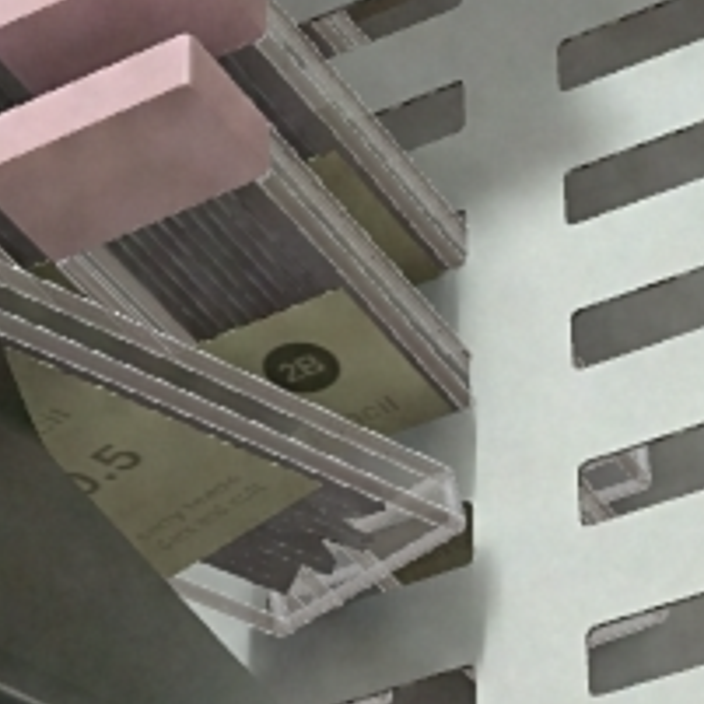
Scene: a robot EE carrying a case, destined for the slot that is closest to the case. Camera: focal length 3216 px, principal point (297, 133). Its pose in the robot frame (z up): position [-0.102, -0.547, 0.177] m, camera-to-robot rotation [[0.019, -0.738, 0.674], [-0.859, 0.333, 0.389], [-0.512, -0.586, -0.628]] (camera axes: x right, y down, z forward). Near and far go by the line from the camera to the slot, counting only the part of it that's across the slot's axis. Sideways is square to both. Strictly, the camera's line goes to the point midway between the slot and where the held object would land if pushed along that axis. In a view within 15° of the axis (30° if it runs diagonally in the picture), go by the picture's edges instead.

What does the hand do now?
Swing the case's tail end 15.0° right and 4.6° away from the camera, pivoting on its leading end. Roll it 6.5° clockwise, as seen from its tail end. Shift the case 0.5 mm left and 2.4 mm away from the camera. Then guide it straight in.
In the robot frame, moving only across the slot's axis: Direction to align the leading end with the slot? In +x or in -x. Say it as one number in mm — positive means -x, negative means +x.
-1.6
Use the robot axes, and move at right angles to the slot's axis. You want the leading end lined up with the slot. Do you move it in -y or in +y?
+y
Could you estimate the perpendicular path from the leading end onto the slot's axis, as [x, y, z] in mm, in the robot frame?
[1.6, 1.8, 0.0]
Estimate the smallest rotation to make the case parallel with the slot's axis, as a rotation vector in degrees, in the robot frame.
[10, 12, 0]
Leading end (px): (368, 554)
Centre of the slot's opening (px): (368, 564)
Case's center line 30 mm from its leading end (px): (84, 435)
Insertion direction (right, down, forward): [0.51, 0.59, 0.63]
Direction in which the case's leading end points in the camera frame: [0.64, 0.35, 0.68]
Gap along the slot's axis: 3.2 mm
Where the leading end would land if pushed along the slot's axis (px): (390, 576)
